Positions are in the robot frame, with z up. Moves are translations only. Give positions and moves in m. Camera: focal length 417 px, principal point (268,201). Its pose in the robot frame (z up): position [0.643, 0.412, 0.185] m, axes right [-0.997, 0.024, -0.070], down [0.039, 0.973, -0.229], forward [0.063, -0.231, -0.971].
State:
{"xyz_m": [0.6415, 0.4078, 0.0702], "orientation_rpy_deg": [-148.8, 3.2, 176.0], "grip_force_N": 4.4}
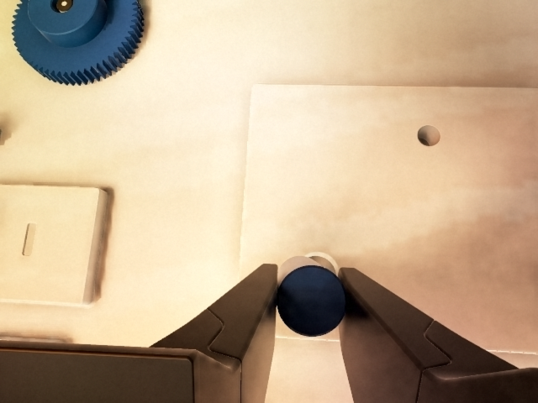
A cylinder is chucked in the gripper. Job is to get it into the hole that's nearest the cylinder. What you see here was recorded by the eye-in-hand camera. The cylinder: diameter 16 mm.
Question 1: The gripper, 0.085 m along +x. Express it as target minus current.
[0.0850, 0.0000, 0.0000]
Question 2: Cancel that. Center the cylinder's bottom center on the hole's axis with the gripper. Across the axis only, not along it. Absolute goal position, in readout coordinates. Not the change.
[0.6347, 0.4051, 0.0702]
